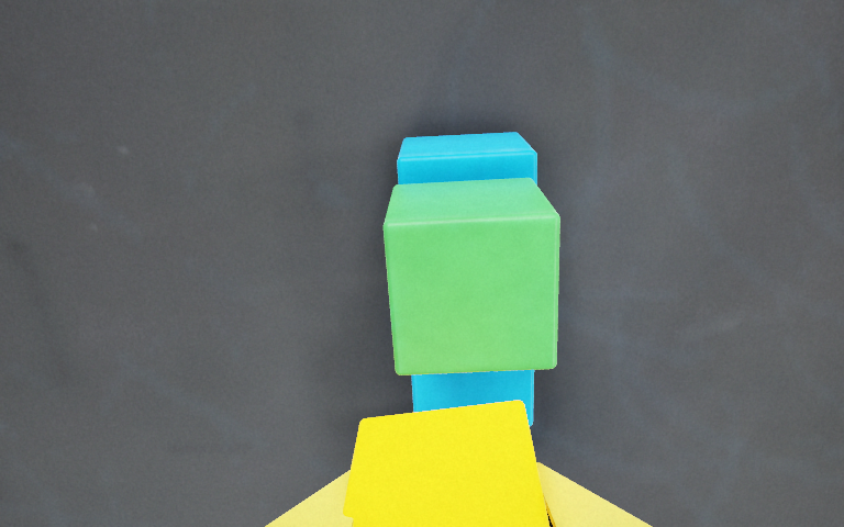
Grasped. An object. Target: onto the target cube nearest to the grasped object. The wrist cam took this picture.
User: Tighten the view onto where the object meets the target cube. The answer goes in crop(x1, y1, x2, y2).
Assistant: crop(280, 207, 600, 527)
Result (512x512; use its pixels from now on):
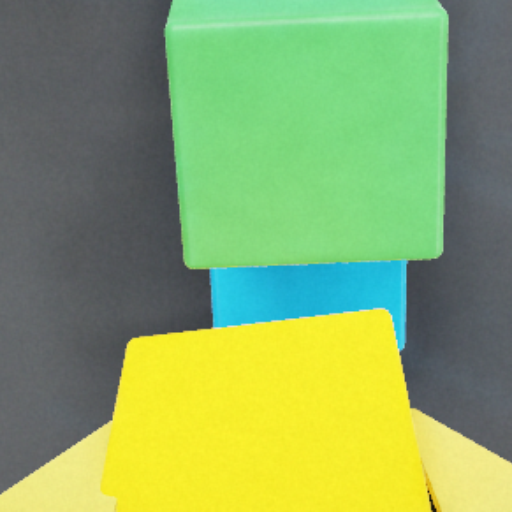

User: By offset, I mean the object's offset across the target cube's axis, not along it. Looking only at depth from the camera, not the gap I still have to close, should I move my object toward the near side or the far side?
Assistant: Toward the far side.

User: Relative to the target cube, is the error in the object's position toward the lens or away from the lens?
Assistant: Toward the lens

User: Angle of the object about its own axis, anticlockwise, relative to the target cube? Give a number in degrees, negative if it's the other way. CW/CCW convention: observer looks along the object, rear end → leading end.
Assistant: 7

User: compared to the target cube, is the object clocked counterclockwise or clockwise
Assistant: counterclockwise

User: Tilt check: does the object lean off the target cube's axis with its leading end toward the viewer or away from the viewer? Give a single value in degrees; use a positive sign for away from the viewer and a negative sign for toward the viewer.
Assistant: -3

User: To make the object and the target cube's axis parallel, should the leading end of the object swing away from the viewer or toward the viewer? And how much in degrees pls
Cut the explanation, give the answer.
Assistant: 3° away

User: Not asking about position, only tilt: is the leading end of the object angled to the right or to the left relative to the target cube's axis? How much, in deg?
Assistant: 1° right

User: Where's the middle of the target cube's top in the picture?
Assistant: [308, 274]

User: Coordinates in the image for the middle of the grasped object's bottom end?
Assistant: [275, 421]

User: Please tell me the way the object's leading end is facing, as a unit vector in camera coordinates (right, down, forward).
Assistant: [0.03, -0.40, 0.92]

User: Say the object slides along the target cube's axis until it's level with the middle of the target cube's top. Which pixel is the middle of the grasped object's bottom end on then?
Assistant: [268, 272]

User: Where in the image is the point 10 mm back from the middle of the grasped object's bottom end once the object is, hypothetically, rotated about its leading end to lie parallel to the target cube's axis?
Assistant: [278, 483]
